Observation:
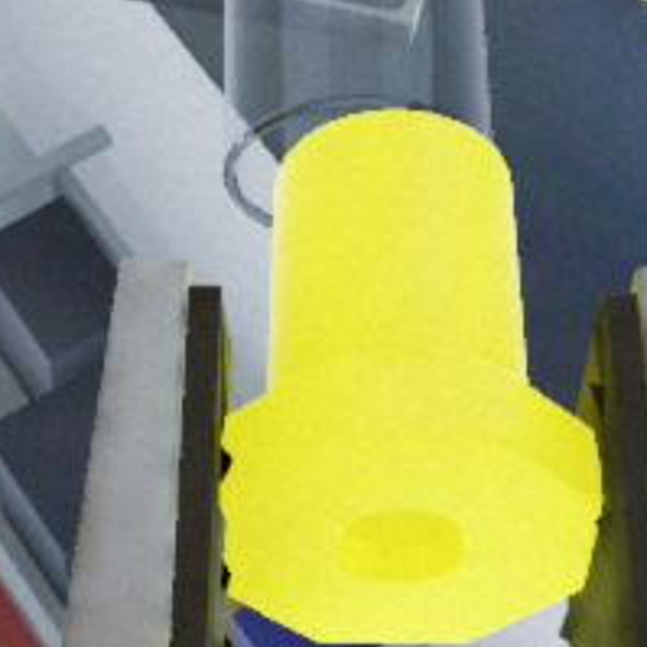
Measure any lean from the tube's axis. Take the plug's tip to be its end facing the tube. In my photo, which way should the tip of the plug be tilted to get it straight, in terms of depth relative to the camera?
Toward the camera

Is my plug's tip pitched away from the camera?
Yes.

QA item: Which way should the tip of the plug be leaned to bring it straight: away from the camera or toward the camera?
The tip should be leaned 10° toward the camera.

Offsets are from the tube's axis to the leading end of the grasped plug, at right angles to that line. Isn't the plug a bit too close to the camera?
Yes

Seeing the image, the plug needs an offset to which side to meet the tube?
The left
